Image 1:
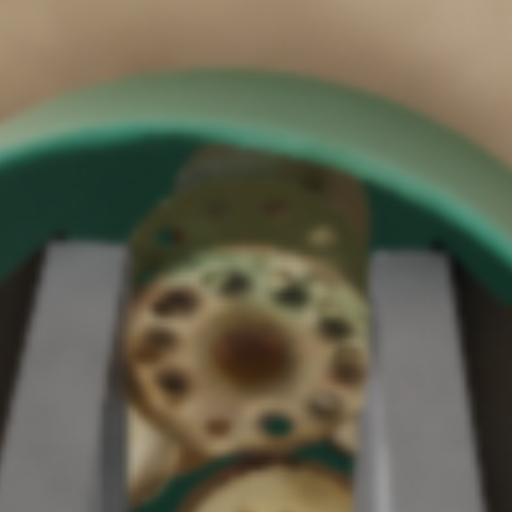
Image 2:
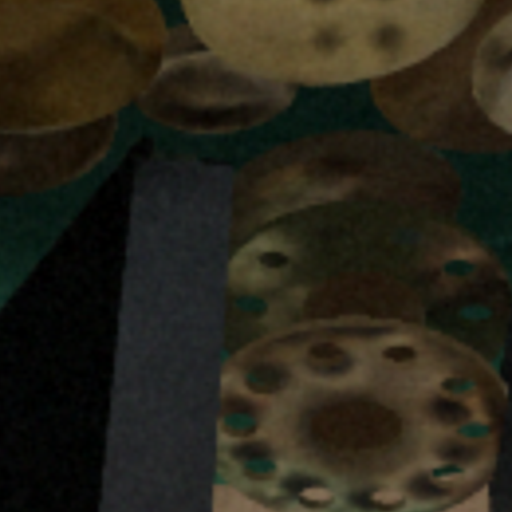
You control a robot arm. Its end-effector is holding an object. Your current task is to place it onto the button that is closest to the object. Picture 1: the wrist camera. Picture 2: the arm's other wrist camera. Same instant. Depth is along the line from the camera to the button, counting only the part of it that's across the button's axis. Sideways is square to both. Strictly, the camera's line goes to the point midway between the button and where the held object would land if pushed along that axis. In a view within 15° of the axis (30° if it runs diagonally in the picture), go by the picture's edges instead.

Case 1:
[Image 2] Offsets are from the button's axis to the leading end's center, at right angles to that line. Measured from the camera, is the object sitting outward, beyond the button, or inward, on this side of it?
Inward

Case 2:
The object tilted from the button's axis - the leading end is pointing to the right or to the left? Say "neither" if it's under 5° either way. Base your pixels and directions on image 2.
right

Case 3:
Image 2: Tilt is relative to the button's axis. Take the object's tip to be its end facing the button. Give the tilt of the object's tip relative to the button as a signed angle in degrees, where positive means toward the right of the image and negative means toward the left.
+6°

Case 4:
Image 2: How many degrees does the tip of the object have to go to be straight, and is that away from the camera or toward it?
14°, toward the camera
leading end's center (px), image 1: (246, 278)
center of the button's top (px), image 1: (267, 225)
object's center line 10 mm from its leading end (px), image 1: (243, 352)
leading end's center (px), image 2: (363, 303)
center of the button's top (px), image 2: (341, 222)
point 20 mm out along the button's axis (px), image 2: (378, 476)
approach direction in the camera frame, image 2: [-0.15, -0.79, 0.59]
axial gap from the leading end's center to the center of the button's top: 7.9 mm
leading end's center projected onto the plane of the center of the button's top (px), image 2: (349, 207)
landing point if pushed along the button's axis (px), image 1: (262, 244)

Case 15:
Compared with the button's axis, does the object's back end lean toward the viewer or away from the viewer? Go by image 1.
away

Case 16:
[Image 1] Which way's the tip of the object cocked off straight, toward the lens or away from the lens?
Toward
